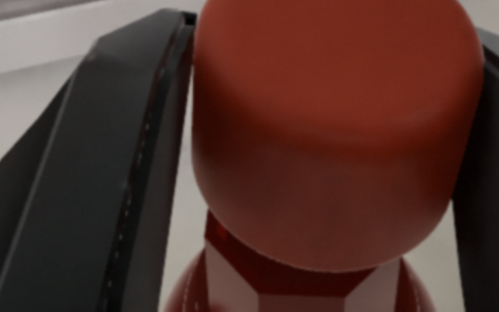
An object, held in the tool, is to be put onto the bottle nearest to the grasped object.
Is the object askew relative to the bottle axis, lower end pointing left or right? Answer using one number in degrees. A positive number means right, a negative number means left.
-4
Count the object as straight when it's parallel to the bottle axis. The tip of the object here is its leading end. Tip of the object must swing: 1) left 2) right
2
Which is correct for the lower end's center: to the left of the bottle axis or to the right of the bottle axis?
Right
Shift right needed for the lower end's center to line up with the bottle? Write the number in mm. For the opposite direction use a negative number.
-2.0
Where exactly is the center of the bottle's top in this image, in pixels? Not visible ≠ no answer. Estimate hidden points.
(304, 203)
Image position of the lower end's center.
(322, 151)
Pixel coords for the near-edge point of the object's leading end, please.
(319, 274)
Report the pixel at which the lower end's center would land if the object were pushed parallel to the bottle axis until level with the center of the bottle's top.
(320, 205)
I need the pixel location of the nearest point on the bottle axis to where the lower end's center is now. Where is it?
(305, 149)
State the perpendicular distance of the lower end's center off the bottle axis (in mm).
2.0 mm
